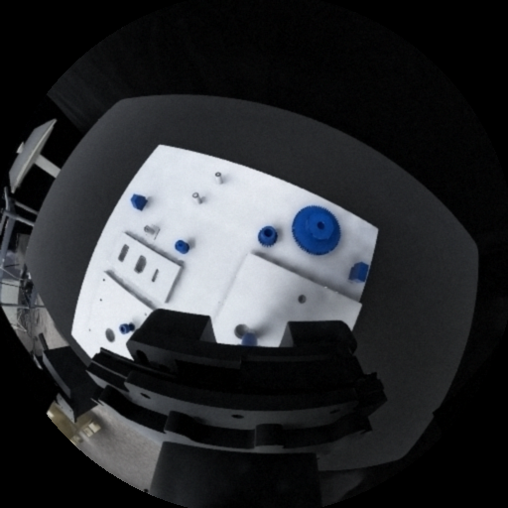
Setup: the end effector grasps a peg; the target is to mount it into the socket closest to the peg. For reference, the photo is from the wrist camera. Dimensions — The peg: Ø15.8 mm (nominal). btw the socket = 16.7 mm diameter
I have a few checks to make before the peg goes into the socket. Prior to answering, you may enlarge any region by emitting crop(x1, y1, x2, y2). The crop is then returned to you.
crop(210, 280, 310, 380)
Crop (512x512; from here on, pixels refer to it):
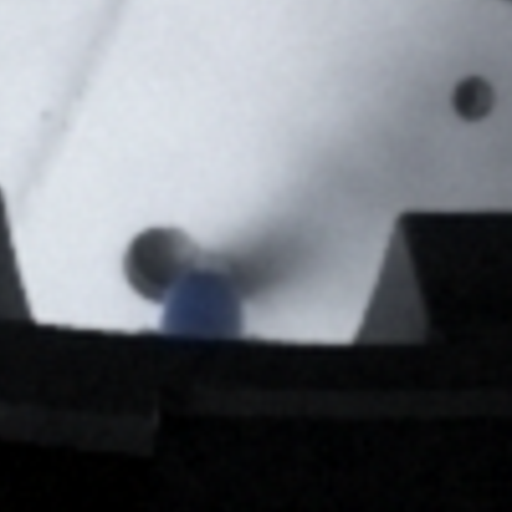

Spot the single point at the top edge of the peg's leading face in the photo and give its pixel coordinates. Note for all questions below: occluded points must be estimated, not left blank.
x=203, y=269

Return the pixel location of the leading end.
x=203, y=305

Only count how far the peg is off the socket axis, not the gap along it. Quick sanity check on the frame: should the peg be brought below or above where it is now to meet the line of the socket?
Above

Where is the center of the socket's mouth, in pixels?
x=165, y=265

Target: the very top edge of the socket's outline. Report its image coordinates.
x=165, y=226

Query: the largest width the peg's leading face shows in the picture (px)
80

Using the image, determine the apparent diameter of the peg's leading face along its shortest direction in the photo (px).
69

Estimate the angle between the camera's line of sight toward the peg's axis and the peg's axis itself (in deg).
23.8

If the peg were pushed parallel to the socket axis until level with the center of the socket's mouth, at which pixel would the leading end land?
x=204, y=295

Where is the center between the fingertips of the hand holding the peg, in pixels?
x=196, y=349

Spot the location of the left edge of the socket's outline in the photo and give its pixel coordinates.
x=124, y=264

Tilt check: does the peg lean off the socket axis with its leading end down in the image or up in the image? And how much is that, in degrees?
8.0° up

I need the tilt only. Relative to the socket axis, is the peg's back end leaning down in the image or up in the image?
Down

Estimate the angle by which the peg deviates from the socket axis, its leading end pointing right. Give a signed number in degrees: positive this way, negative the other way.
+0.1

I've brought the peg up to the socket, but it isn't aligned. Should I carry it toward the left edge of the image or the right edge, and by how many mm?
The left edge, 8.1 mm

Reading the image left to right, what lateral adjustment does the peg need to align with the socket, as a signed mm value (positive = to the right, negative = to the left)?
-8.1 mm

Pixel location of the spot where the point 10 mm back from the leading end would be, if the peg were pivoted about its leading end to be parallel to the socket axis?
x=202, y=318

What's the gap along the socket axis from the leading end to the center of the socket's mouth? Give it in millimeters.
Can't tell exactly from nearly end-on: probably 0 to 16 mm. A look from the side would settle it.
